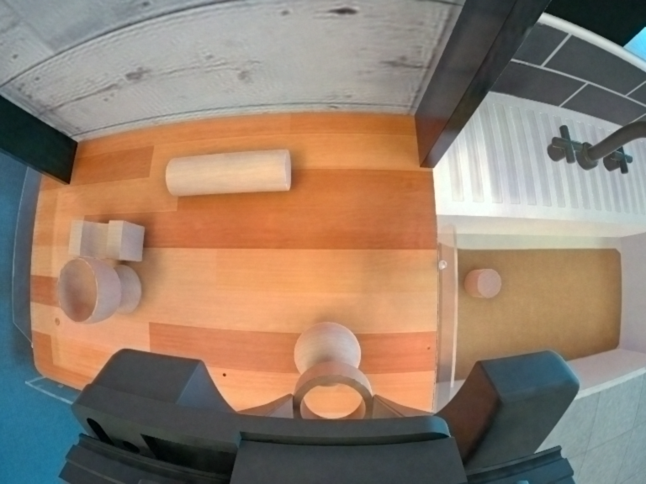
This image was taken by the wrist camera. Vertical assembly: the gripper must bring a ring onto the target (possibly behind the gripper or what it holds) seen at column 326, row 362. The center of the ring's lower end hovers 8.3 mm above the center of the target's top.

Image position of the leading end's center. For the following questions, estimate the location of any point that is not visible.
(332, 394)
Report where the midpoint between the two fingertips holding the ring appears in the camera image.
(330, 401)
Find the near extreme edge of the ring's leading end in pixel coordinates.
(334, 361)
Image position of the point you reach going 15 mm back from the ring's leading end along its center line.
(332, 409)
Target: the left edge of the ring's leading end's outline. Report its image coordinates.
(294, 393)
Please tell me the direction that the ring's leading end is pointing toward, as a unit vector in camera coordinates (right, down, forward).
[0.03, -0.05, 1.00]
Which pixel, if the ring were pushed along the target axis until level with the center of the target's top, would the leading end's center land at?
(332, 389)
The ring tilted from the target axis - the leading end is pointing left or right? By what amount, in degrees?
Left, 0.4 deg
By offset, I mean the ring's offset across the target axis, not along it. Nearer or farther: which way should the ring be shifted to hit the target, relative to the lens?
Nearer
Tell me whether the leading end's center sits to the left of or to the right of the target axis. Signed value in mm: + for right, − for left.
4.0
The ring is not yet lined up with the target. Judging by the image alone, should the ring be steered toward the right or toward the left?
Toward the left
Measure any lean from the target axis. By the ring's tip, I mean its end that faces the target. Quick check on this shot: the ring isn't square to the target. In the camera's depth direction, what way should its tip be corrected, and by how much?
Away from the camera, 9.6°
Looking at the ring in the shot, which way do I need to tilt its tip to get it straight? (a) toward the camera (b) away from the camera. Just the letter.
b
